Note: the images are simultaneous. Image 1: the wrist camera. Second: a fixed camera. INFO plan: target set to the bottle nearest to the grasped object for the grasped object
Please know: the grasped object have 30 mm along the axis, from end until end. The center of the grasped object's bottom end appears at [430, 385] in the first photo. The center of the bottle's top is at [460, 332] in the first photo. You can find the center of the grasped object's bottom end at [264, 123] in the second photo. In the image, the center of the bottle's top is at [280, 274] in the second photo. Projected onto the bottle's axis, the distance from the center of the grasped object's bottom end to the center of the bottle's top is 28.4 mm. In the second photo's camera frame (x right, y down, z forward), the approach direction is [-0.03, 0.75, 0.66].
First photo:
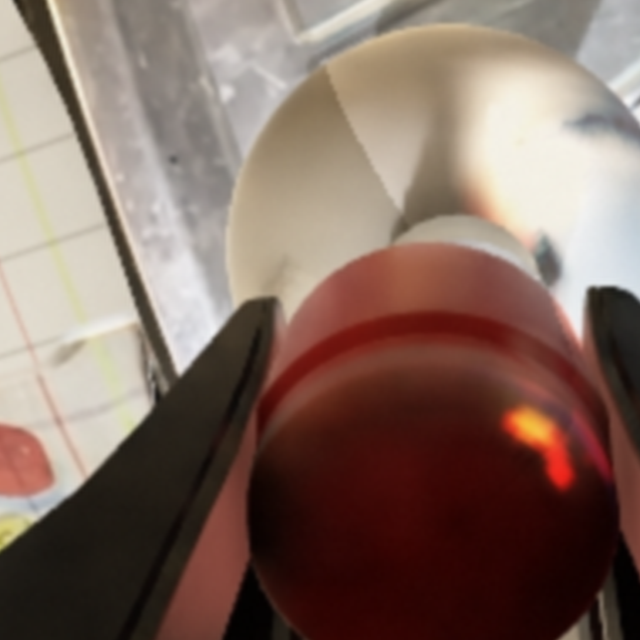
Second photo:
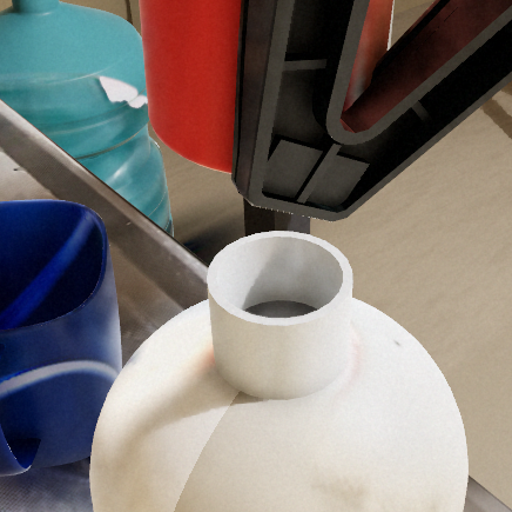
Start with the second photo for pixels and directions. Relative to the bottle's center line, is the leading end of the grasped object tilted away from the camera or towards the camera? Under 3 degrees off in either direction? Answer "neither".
neither
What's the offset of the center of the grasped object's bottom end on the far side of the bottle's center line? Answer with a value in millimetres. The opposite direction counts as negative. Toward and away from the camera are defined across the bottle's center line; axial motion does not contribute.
-4
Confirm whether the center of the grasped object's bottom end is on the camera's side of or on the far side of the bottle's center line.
camera's side
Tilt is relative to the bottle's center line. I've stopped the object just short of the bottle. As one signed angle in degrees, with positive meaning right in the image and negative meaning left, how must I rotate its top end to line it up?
-2°
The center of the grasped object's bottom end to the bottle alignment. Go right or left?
right
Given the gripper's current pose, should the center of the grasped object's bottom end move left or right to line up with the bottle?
right
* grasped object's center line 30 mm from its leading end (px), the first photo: [434, 548]
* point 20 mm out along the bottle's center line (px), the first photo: [465, 388]
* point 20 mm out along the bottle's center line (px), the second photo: [278, 162]
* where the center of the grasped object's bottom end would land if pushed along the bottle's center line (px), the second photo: [269, 293]
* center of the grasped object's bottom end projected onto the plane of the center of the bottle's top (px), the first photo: [431, 306]
